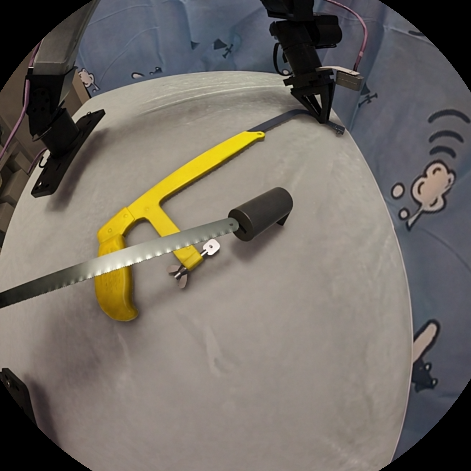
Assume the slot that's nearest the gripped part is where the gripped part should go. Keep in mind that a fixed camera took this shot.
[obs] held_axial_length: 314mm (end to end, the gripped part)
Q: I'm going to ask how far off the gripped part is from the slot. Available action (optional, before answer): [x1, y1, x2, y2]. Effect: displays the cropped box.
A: [180, 180, 280, 280]
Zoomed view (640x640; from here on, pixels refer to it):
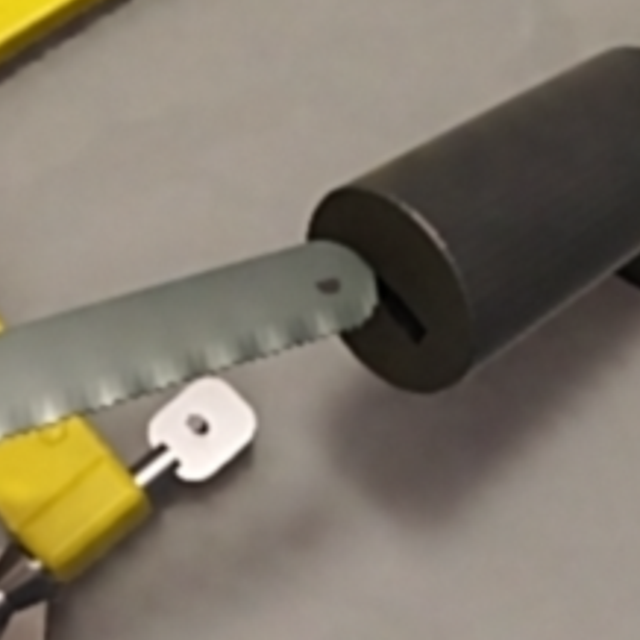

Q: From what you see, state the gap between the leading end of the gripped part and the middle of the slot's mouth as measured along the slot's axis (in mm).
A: 5.4 mm

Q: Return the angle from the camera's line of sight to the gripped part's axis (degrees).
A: 60°

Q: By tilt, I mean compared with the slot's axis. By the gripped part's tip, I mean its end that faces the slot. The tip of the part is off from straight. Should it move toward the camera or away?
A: away

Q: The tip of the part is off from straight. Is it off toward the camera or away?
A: toward

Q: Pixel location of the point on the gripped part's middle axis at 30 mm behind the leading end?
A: [128, 345]

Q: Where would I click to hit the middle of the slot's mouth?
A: [384, 293]

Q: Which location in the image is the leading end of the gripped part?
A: [372, 272]

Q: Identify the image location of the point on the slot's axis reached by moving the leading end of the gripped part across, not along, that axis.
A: [352, 313]

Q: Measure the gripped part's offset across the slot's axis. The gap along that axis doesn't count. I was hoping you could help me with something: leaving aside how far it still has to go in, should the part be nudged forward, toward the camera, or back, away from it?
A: back

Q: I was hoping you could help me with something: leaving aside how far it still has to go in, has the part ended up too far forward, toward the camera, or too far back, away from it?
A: forward

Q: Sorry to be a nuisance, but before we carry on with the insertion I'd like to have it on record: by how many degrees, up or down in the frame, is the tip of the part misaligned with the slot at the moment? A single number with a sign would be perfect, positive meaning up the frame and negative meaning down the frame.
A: -13°

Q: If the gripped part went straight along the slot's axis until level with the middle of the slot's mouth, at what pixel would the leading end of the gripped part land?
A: [404, 253]
